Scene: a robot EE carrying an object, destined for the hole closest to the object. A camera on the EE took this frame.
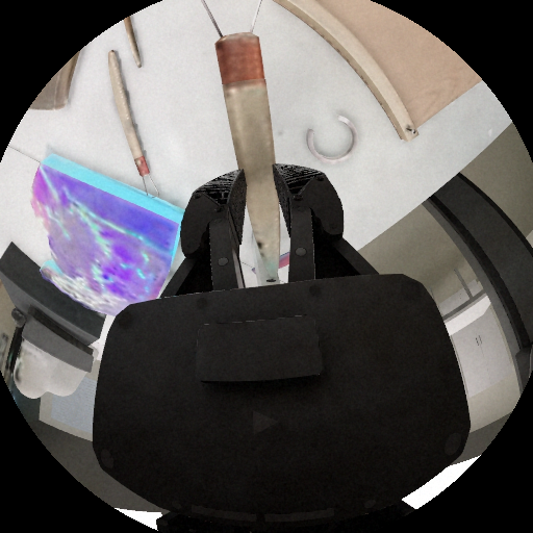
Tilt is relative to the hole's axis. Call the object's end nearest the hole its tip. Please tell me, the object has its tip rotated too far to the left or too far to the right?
Too far to the right.
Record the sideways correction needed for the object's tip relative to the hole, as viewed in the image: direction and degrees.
Left, 10°
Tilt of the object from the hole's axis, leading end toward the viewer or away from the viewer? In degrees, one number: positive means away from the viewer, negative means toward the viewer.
2
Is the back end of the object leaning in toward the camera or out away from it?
toward
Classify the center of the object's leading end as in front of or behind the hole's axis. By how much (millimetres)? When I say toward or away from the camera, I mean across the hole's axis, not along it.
2.4 mm behind
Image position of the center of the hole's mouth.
(271, 280)
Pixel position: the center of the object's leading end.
(273, 278)
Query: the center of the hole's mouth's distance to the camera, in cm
24.5 cm
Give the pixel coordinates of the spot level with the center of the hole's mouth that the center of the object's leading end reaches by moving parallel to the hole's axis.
(273, 279)
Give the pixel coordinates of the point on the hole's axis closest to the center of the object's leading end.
(271, 279)
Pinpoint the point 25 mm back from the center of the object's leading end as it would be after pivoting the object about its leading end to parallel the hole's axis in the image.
(275, 265)
